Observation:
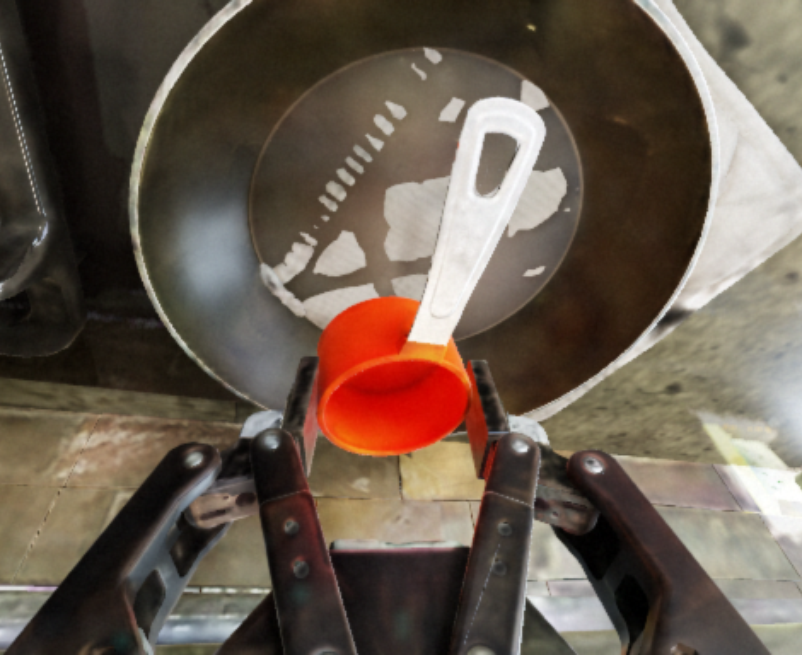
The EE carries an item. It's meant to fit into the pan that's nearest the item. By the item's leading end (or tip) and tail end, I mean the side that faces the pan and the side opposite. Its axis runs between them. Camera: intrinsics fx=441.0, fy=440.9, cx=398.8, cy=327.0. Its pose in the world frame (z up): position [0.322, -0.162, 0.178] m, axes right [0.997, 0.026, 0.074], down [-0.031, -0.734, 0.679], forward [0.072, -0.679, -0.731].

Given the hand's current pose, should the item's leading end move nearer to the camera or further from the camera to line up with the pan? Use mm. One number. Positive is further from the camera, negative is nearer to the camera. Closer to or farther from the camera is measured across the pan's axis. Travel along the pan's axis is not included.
-20.2
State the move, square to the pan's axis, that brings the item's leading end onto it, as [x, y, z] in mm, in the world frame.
[16.8, 22.6, 0.0]
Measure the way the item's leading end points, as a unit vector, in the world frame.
[-0.09, -0.02, -1.00]
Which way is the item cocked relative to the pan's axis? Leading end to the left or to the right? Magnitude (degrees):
5° left
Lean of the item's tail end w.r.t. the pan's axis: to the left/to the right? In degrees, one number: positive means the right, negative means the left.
5
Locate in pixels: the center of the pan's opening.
(428, 288)
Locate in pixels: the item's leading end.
(384, 346)
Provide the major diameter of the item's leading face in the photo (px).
131
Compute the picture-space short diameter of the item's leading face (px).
94
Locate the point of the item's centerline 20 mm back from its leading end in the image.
(391, 384)
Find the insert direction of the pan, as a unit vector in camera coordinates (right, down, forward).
[-0.07, -0.68, 0.73]
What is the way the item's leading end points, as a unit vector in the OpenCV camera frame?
[-0.16, -0.66, 0.74]
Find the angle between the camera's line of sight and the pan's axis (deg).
39
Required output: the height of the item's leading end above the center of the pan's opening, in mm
7.3
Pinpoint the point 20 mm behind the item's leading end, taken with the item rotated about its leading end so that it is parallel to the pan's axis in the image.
(386, 385)
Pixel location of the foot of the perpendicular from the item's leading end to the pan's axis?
(430, 300)
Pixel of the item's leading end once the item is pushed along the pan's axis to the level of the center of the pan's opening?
(383, 333)
